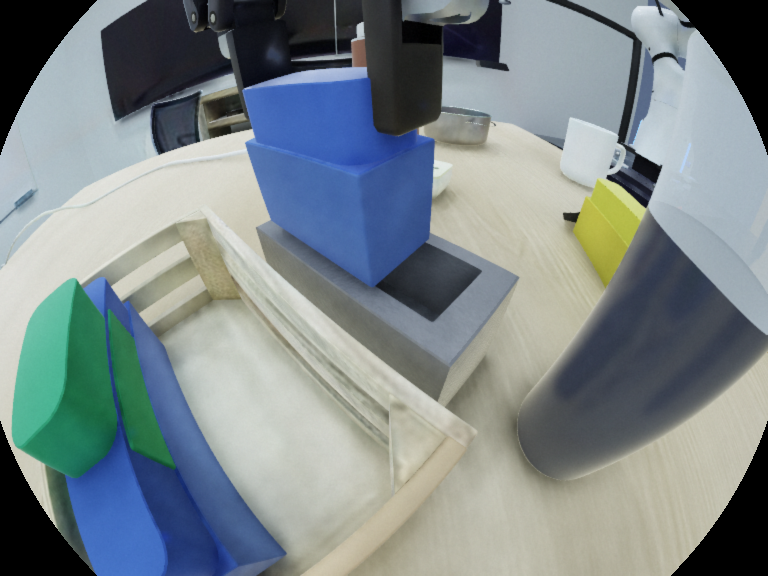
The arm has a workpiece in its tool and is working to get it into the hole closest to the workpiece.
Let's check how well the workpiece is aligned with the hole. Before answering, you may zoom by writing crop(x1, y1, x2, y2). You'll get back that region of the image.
crop(200, 50, 560, 410)
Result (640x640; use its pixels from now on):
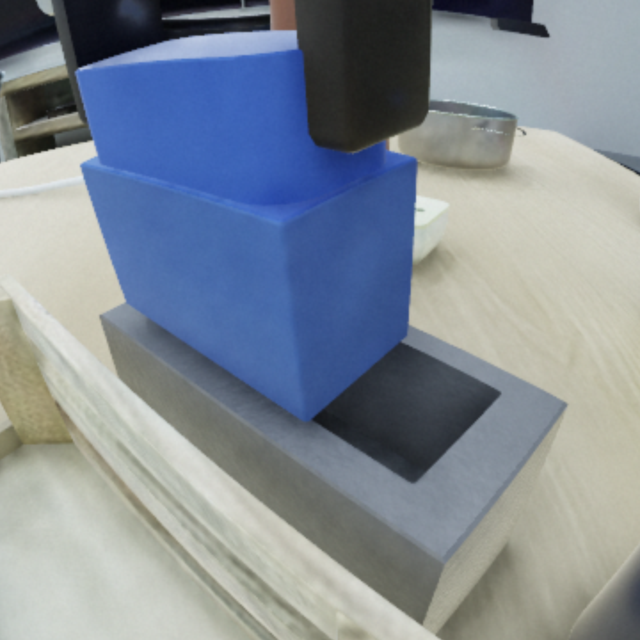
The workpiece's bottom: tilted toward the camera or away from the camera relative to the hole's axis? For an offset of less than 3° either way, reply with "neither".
away
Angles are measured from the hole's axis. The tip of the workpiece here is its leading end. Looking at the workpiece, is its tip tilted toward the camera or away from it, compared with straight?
away
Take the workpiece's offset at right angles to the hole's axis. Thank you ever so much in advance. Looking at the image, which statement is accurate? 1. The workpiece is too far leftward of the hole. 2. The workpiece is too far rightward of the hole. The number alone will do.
1
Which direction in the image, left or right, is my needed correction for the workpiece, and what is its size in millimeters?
Right, 17.2 mm
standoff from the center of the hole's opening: 6.1 mm
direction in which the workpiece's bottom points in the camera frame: [0.05, 0.64, 0.76]
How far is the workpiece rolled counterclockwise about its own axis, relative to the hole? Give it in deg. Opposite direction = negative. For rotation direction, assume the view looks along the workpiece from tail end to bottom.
1
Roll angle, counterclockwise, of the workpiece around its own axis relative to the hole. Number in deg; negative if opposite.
1
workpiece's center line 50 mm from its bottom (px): (211, 88)
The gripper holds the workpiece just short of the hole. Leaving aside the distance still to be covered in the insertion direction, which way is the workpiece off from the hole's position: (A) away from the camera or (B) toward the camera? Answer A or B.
A
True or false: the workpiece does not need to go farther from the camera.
True
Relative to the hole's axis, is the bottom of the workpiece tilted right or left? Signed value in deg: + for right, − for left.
3
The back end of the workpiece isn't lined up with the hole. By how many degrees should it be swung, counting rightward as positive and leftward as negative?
+3°
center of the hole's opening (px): (334, 362)
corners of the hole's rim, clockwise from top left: (186, 339), (285, 288), (503, 392), (413, 484)
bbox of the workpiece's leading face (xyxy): [125, 246, 409, 423]
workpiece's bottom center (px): (251, 313)
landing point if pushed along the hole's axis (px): (253, 336)
